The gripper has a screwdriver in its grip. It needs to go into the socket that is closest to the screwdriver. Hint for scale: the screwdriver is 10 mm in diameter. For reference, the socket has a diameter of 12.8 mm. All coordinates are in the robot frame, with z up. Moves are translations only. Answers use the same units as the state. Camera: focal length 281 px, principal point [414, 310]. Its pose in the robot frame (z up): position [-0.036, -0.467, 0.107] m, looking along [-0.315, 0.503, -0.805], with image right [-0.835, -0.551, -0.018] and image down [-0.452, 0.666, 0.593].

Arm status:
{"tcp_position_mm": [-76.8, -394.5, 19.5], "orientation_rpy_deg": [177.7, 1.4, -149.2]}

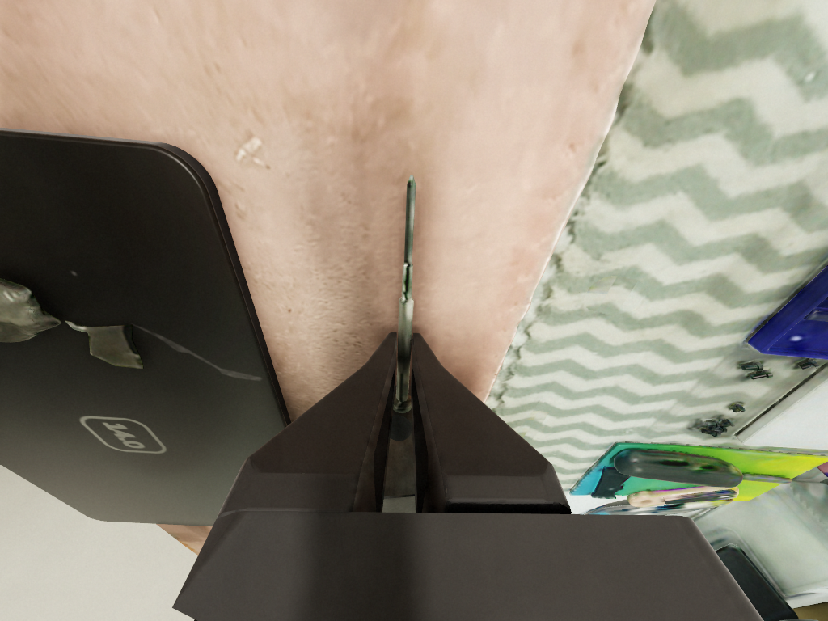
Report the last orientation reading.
[177.7, 1.4, -149.2]
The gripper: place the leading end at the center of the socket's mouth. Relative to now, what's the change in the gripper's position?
[-0.2, 2.5, 10.2]
